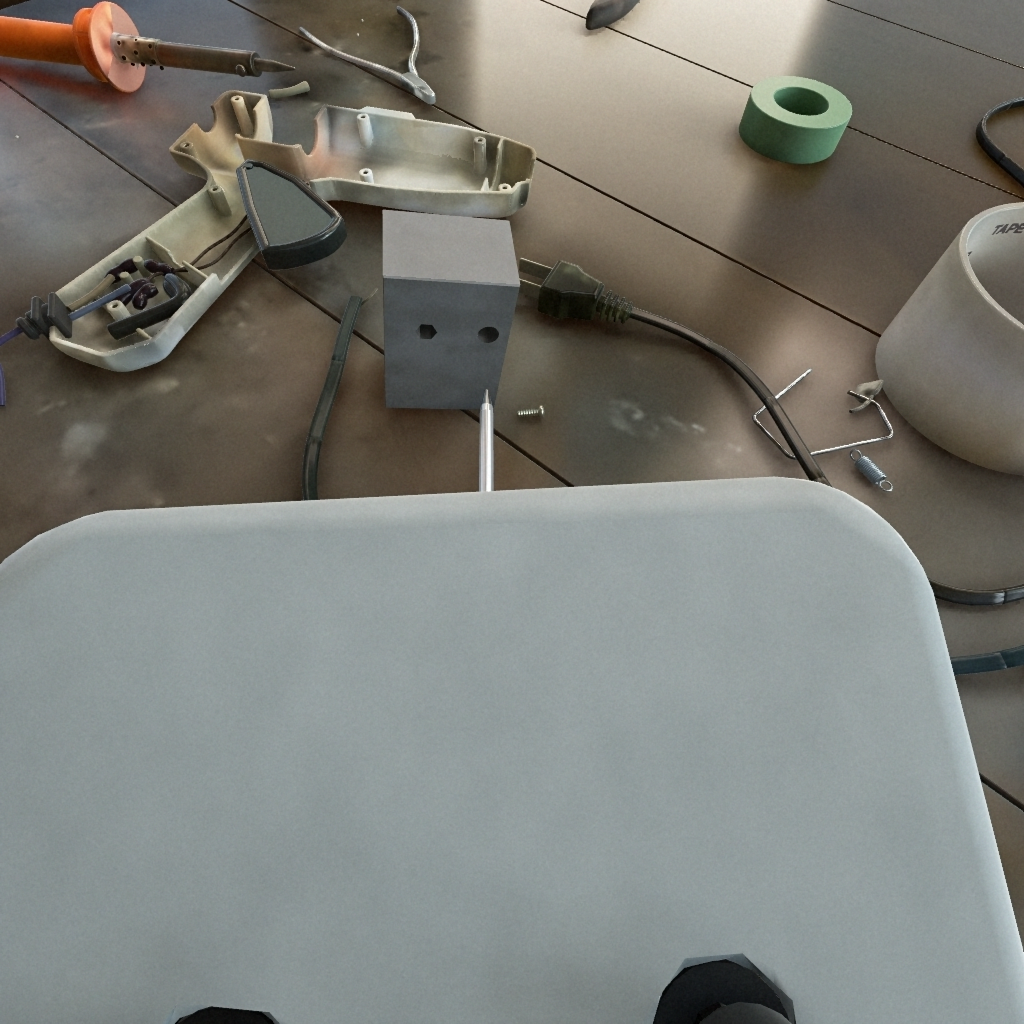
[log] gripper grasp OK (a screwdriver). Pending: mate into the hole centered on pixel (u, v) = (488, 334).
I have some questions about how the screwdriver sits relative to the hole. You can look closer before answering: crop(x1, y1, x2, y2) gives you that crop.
crop(370, 300, 550, 480)
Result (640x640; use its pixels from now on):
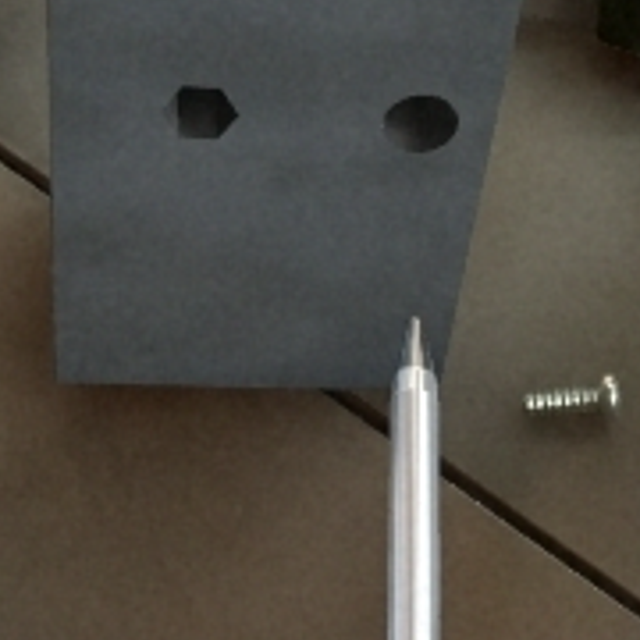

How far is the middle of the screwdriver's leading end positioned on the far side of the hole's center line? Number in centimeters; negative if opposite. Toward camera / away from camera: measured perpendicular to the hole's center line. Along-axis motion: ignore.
0.95

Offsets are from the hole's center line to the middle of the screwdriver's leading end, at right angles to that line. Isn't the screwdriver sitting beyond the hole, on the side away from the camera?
Yes

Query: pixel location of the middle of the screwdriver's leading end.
(414, 320)

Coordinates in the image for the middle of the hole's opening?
(420, 124)

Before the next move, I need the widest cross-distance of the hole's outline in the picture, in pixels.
77 px

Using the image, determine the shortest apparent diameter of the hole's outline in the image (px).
57 px

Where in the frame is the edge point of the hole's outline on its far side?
(423, 152)

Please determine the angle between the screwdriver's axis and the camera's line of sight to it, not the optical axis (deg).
50 deg

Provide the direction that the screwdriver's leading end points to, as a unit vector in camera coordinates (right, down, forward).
[-0.02, -0.87, 0.49]

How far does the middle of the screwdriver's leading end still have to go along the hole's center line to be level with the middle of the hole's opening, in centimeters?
1.46 cm

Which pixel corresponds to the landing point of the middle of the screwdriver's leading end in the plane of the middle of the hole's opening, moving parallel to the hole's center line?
(400, 202)

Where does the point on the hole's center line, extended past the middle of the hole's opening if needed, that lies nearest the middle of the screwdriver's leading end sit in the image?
(435, 244)
